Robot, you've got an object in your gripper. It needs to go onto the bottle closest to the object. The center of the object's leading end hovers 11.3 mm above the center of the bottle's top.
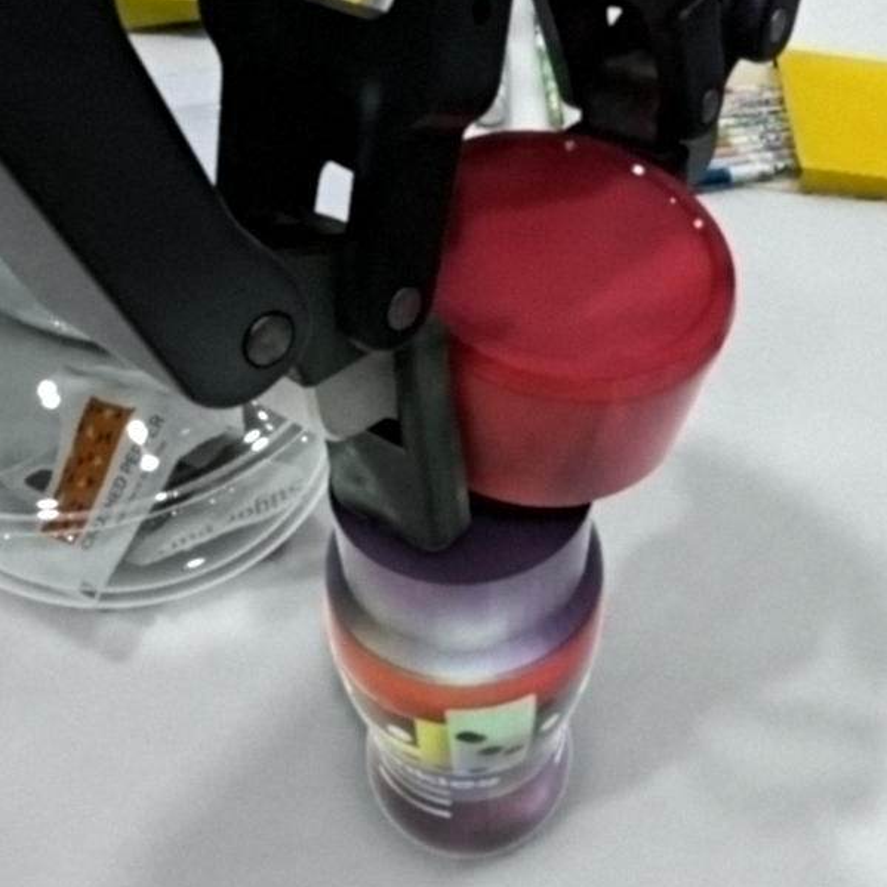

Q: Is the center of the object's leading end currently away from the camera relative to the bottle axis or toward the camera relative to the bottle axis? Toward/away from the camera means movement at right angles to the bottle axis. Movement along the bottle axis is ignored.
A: away
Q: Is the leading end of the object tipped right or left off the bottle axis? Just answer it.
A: left
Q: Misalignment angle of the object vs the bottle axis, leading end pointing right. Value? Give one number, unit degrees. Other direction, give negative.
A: -7
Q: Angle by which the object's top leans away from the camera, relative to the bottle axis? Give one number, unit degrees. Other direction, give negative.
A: -5
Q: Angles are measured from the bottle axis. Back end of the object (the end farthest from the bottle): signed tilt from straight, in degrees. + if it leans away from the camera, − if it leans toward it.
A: -5°
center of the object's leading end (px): (535,369)
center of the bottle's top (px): (463,472)
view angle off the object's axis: 42°
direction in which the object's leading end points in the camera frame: [-0.20, 0.62, 0.76]
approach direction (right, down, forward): [-0.08, 0.69, 0.72]
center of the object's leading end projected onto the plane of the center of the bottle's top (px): (532,418)
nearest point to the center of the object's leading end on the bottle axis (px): (461,423)
